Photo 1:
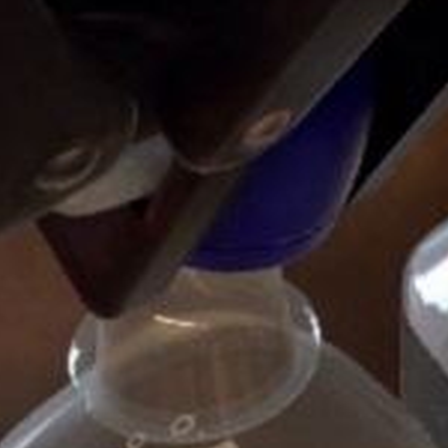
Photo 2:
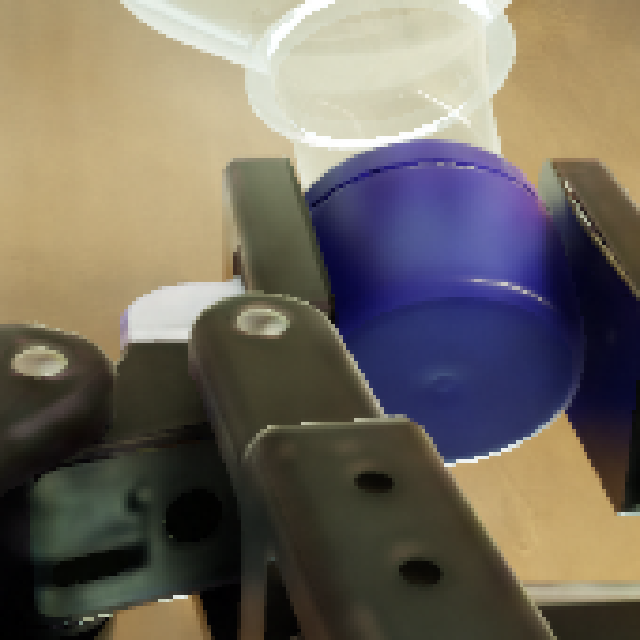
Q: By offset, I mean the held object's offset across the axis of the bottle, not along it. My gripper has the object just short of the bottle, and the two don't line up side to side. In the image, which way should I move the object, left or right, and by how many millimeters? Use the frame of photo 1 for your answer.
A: Left, 4.9 mm
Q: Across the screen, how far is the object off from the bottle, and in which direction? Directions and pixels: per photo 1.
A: 4.9 mm to the right
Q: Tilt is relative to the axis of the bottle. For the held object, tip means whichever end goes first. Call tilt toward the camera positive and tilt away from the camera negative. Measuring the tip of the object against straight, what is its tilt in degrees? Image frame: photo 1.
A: -9°
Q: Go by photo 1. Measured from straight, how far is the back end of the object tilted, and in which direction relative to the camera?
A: 9°, toward the camera
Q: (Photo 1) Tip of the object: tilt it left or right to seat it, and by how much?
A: Right by 11°
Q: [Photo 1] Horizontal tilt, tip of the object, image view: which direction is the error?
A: Left
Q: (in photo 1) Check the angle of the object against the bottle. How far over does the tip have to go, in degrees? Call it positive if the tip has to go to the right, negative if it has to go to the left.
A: +11°
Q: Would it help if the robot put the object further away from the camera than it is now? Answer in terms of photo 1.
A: Yes
